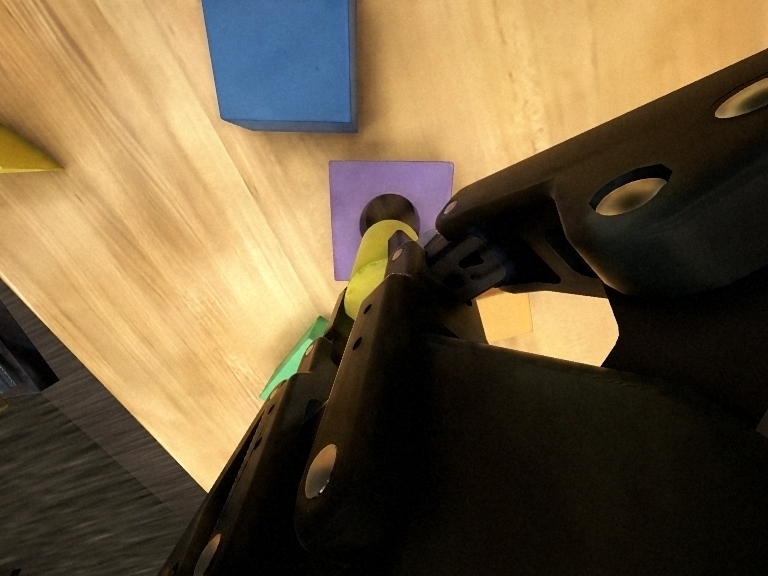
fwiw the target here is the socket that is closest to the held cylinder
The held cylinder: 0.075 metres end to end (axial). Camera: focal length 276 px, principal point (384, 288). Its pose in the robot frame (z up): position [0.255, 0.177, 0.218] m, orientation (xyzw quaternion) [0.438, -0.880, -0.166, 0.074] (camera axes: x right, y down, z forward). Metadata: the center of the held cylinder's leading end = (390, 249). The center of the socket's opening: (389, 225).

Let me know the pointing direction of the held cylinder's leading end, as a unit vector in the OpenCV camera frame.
[0.02, -0.42, 0.91]
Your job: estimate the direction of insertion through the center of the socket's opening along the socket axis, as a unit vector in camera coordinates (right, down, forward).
[0.01, -0.36, 0.93]
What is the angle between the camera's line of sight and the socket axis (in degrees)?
8
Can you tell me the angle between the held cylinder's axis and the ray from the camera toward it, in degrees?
17
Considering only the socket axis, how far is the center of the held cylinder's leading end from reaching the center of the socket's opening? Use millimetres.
Can't tell exactly from nearly end-on: probably 0 to 8 mm. A look from the side would help.
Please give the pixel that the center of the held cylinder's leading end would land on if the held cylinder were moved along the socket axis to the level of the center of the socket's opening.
(390, 247)
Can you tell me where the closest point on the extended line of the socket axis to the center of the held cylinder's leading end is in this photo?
(390, 227)
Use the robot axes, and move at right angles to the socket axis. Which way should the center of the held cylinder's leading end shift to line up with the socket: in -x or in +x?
+x
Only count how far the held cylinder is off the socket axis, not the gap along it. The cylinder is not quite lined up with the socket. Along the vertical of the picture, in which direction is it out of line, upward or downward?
Downward
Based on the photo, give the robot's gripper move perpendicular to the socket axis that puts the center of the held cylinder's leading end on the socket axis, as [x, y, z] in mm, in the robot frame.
[11.4, -8.3, 0.0]
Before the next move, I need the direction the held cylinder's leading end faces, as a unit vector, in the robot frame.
[0.05, -0.04, -1.00]
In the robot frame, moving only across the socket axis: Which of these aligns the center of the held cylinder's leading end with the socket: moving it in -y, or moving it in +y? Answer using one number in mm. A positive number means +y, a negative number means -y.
-8.3
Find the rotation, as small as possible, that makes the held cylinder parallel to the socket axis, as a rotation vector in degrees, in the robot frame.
[2, 3, 0]
